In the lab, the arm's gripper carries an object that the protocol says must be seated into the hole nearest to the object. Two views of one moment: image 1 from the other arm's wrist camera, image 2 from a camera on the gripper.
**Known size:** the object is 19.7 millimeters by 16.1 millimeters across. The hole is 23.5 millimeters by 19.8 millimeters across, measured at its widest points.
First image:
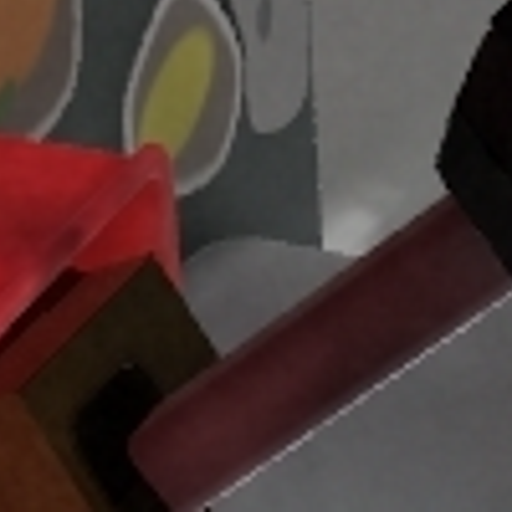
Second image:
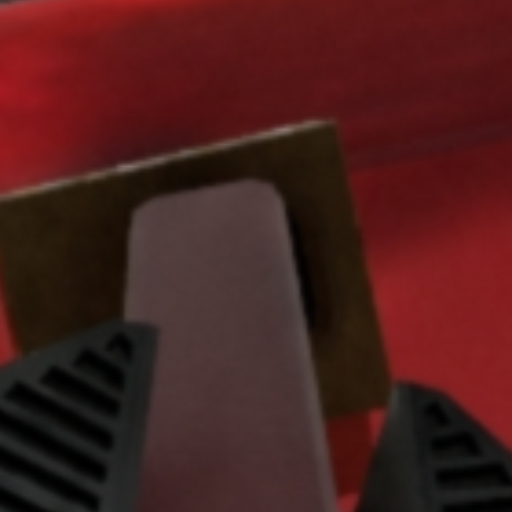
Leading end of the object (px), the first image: (176,459)
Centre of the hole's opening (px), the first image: (132,439)
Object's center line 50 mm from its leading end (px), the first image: (363,325)
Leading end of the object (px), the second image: (212,248)
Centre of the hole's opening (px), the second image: (237,289)
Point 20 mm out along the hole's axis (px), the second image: (264,297)
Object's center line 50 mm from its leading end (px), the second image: (220,378)
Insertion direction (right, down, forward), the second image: [-0.11, -0.10, 0.99]
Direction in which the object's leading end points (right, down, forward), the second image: [0.03, -0.34, 0.94]
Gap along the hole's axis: 4.1 mm
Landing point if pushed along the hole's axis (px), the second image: (208,247)
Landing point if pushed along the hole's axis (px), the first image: (160,463)
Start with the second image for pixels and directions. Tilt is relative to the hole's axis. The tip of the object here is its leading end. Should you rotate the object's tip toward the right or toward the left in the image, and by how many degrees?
Toward the left, 7°
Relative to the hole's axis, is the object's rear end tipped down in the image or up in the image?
Down
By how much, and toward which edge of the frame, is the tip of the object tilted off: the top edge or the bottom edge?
14° toward the top edge
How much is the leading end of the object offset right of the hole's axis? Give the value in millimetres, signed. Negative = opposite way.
-3.9
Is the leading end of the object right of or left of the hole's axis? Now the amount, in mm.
Left, 3.9 mm
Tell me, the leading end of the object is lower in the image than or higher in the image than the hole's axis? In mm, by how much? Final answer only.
Higher, 5.4 mm
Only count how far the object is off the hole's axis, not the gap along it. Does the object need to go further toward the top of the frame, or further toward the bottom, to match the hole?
Further toward the bottom
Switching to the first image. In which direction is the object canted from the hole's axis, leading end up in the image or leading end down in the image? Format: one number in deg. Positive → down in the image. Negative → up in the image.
15
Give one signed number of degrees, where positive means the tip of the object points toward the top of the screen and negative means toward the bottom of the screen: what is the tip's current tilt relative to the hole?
-15
